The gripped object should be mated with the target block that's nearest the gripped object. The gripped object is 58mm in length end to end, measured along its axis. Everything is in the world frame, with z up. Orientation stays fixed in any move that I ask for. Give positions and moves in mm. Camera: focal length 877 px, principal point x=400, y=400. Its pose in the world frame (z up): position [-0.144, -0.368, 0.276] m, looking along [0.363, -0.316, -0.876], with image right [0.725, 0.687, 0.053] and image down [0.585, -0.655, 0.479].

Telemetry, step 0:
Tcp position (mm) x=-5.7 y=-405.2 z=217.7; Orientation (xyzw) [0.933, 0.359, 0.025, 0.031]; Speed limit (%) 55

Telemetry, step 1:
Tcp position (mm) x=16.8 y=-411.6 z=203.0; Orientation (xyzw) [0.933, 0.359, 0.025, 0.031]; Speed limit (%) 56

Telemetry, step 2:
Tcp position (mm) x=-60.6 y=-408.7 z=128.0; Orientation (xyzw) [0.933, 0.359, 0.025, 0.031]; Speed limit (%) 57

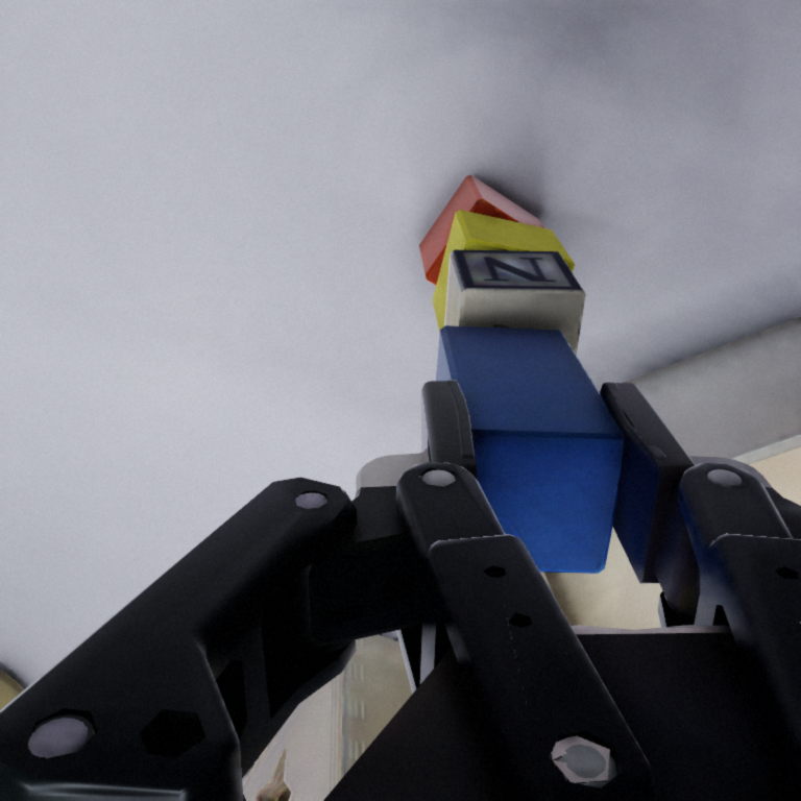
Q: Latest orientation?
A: [0.933, 0.359, 0.025, 0.031]
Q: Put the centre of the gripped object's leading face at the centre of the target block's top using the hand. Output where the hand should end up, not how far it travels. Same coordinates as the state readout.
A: x=-61.7 y=-399.1 z=123.8
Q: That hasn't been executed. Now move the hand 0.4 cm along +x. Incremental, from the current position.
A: x=4.0 y=0.0 z=0.0
